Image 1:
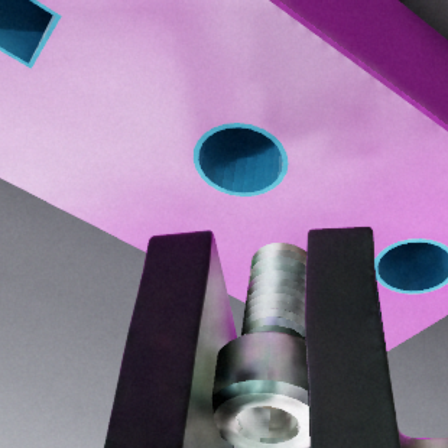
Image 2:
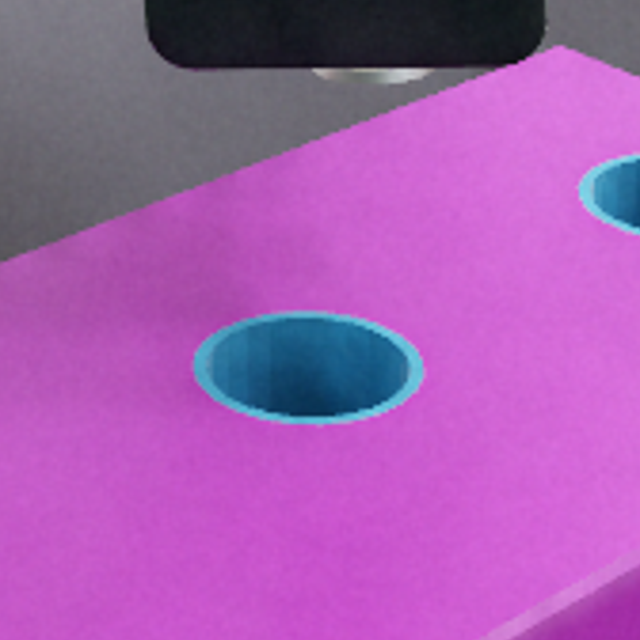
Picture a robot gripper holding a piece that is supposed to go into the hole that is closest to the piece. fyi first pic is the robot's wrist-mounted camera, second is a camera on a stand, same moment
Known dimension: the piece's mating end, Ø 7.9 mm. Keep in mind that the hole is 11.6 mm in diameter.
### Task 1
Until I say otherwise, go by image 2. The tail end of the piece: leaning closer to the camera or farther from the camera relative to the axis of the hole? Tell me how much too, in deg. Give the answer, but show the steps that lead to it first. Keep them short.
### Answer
If it were straight, the piece would be seen about 67° from end-on
It's seen about 67° from end-on
Its tail end leans 67 - 67 = 0°
Final answer: 0°
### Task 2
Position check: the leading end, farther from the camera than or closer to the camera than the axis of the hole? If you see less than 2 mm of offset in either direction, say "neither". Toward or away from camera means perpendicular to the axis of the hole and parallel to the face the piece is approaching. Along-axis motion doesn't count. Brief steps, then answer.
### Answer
Image 2: leading end at (376, 57), hole at (308, 366)
Image 1: leading end at (282, 266), hole at (240, 161)
Let g be the gap along the axis, d the offset away from image 2's camera, and s the offset to the right in image 2
s ≈ 3.2 mm
In image 2 it looks 17.7 mm out along the axis: 0.87 g + 0.49 d = 17.7
In image 1 it looks 7.1 mm across the axis (right is positive): 0.96 d + 0.27 s = 7.1
Solving: g = 16.7 mm, d = 6.5 mm
Final answer: farther
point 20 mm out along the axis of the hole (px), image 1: (224, 270)
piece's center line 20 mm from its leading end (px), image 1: (269, 397)
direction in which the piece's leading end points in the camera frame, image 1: [0.08, -0.71, 0.70]
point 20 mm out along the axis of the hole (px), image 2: (320, 47)
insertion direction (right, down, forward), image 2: [-0.05, 0.94, 0.33]
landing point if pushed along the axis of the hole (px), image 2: (365, 314)
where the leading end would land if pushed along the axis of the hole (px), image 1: (289, 176)
